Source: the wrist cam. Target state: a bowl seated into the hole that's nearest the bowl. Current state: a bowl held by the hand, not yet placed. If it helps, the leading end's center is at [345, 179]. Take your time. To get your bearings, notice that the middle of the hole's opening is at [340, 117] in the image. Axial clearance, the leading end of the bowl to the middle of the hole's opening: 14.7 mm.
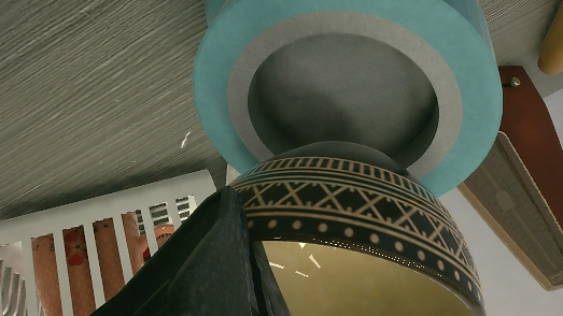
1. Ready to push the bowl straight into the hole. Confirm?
No. Tilt the bowl's back end 8° nearer to the camera, pivoting on its leading end. Shift the bowl 6 mm to the left and 23 mm nearer to the camera. Then push it straight in.
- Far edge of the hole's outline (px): [331, 181]
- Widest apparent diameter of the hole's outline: 192 px
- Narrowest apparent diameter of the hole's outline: 148 px
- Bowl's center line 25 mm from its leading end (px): [336, 228]
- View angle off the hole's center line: 40°
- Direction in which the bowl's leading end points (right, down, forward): [0.17, -0.74, 0.65]
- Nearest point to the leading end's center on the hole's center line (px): [337, 139]
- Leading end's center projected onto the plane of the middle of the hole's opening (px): [348, 156]
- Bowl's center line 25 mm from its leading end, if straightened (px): [338, 224]
